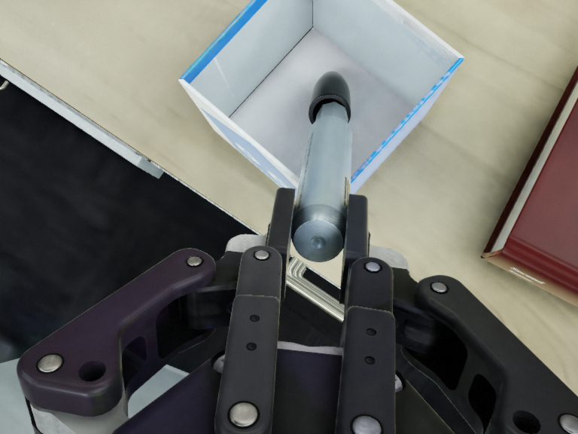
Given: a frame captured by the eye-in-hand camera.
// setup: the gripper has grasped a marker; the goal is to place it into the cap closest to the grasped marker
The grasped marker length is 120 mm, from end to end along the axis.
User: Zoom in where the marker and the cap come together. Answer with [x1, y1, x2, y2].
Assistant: [300, 70, 410, 180]
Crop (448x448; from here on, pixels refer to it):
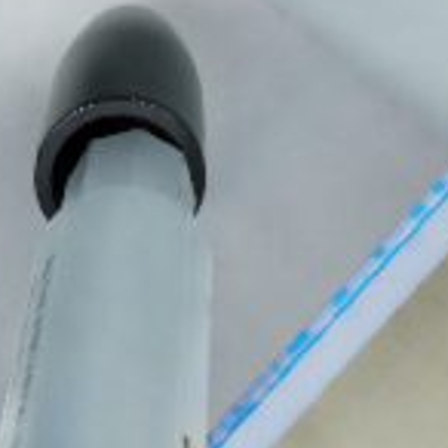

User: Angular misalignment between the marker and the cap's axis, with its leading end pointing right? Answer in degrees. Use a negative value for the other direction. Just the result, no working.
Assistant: 1.3

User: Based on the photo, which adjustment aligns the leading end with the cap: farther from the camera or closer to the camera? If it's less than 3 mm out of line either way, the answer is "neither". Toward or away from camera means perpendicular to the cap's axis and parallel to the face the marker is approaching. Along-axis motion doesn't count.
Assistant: neither

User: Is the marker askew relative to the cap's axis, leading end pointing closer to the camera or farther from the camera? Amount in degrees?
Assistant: farther, 0.9°

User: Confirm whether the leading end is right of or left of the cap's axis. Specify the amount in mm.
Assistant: right, 2 mm

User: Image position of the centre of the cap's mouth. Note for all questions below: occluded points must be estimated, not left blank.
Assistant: [119, 181]

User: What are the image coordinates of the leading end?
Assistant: [131, 189]

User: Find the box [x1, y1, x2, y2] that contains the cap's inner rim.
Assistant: [50, 114, 189, 245]

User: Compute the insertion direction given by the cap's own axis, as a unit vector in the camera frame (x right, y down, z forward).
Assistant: [0.09, -0.53, 0.84]

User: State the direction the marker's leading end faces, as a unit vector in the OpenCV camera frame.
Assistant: [0.11, -0.52, 0.85]

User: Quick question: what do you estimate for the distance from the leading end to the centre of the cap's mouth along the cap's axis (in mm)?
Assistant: 2 mm
